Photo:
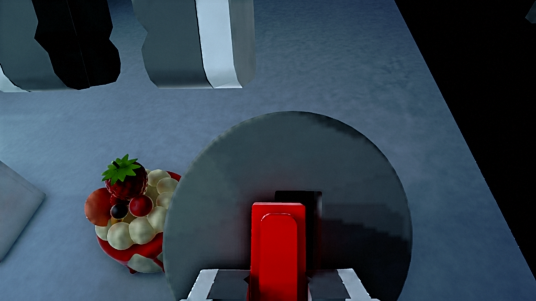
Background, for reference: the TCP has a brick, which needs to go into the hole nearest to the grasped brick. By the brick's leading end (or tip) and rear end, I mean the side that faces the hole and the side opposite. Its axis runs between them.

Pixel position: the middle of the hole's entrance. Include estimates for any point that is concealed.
[297, 238]

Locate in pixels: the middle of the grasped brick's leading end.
[277, 251]

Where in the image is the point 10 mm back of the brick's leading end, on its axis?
[278, 259]

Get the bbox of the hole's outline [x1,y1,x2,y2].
[272, 190, 322, 288]

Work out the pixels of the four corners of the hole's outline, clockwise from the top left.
[275, 190], [322, 191], [320, 286], [272, 288]

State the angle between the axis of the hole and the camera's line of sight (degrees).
21

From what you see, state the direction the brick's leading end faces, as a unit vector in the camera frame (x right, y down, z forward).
[0.00, 0.13, 0.99]

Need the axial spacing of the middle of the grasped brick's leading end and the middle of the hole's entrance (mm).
2.7

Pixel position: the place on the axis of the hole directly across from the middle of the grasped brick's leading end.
[300, 240]

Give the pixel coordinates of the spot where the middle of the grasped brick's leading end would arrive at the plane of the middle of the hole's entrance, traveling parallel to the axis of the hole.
[275, 249]

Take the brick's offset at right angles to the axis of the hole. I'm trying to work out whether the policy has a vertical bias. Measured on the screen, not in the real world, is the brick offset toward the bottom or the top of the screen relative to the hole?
Bottom

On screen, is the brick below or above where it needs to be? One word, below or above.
below

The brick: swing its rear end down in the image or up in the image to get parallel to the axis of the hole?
Down

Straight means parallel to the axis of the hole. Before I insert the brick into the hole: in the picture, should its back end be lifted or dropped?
Dropped

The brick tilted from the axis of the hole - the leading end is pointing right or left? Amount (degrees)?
10° right

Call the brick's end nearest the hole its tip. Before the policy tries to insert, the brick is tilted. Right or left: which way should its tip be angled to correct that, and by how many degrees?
Left, 10 degrees

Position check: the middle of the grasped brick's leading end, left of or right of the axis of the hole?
Left

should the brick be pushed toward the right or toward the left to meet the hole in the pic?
toward the right

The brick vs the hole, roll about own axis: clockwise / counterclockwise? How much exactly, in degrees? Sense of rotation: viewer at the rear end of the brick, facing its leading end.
1° counterclockwise
